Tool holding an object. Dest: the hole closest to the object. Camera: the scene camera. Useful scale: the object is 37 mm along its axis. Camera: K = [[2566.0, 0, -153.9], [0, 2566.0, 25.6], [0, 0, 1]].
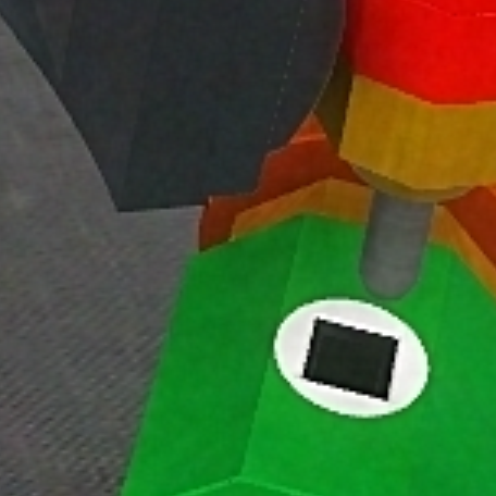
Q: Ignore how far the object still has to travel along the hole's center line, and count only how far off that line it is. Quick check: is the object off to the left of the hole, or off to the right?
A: It's off to the right.
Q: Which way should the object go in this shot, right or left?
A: It should go left.
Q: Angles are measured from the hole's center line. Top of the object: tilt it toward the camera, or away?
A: Toward
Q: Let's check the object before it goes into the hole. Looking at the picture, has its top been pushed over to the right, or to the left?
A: Left
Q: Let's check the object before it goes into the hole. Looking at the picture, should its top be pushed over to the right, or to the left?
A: Right
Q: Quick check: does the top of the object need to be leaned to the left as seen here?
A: No.
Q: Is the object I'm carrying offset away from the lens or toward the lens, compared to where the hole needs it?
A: It's offset toward the lens.
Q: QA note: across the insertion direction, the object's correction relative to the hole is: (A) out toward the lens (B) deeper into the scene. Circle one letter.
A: B
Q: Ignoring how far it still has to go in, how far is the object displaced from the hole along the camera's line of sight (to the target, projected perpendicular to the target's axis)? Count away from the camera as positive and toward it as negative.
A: -3 mm
